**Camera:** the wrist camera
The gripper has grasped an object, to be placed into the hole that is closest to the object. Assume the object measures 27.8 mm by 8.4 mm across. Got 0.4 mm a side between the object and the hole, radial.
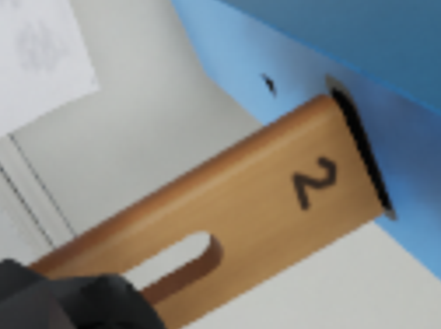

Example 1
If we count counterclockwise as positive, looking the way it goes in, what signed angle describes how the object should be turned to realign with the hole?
-8°
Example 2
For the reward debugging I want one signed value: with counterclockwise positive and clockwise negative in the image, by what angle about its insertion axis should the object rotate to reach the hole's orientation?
-8°
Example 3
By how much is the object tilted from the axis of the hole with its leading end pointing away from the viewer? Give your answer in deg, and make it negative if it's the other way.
4
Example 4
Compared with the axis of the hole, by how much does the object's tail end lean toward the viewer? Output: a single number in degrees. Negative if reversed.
4
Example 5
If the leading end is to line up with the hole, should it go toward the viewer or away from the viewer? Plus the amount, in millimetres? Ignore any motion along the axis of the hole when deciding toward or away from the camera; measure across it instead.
Unclear from this view: probably between 4.0 mm toward and 6.0 mm away. I'd look again from closer, or from another side.
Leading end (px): (351, 155)
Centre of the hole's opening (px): (361, 151)
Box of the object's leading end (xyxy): [318, 93, 383, 214]
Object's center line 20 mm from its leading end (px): (260, 207)
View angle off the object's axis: 72°
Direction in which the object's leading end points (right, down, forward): [0.86, -0.51, -0.07]
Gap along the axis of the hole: 2.2 mm
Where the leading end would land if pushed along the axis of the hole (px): (361, 149)
